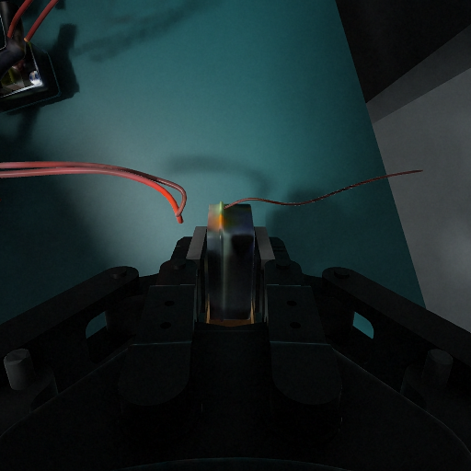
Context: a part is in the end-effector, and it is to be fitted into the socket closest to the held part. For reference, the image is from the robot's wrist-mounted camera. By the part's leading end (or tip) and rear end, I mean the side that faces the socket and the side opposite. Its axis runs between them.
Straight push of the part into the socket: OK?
No. Tilt the part's rear end 8 deg further from the camera, pivoting on its leading end. Then guide it straight in.
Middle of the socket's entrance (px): (230, 312)
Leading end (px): (229, 303)
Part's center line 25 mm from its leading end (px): (229, 260)
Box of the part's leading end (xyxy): [210, 284, 249, 325]
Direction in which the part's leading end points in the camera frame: [-0.01, 0.83, 0.55]
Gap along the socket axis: 5.3 mm
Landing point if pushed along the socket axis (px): (229, 312)
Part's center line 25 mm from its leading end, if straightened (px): (229, 256)
